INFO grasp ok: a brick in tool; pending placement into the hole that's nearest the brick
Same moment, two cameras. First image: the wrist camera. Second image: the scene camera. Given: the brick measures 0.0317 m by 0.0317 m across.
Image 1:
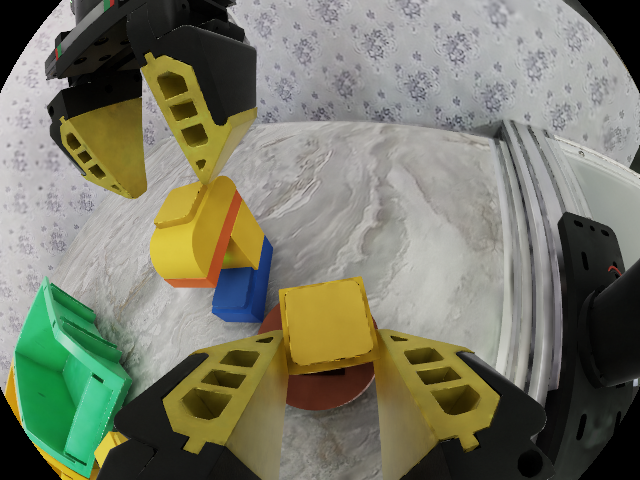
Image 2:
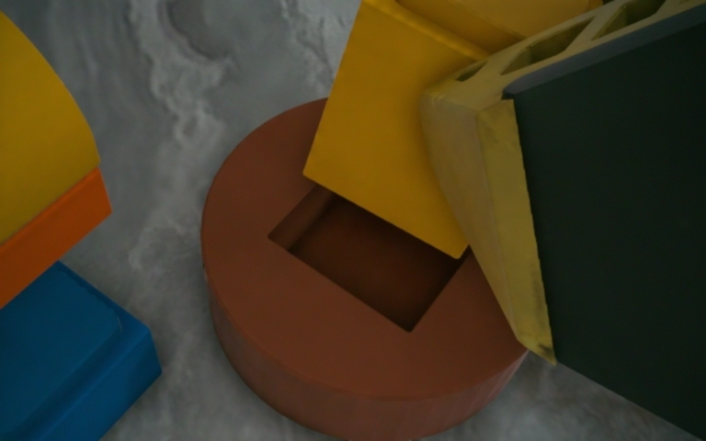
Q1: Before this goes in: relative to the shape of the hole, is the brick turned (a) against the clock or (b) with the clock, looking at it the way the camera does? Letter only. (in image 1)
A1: a

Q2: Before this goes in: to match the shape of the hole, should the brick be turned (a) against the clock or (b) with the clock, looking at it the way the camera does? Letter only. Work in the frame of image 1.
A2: b

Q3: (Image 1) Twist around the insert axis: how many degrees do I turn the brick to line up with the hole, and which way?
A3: 10°, clockwise

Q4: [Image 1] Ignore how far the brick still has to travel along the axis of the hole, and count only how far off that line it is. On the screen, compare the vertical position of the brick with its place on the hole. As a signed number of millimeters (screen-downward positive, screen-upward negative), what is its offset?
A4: -1.4 mm

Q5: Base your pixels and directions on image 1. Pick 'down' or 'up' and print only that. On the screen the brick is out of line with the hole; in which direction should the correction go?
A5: down

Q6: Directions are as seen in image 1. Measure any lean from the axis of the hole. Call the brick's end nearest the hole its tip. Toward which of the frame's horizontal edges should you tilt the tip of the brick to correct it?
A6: Toward the bottom edge

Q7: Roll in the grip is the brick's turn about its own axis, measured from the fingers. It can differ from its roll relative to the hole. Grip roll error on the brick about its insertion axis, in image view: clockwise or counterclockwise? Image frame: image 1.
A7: counterclockwise

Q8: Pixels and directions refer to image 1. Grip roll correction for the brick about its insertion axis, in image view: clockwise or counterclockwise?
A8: clockwise

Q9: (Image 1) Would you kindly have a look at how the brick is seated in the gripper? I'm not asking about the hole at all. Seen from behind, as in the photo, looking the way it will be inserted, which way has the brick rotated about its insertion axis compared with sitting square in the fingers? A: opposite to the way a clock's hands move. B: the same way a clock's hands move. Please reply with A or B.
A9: A

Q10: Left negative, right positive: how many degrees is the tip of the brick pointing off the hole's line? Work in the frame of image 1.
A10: -10°

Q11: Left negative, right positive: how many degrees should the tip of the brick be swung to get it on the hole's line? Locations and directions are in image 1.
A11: 10°

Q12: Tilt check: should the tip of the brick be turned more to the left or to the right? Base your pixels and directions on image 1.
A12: right

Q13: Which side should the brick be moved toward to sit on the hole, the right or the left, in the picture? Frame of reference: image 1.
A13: left

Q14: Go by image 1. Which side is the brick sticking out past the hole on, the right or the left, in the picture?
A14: right
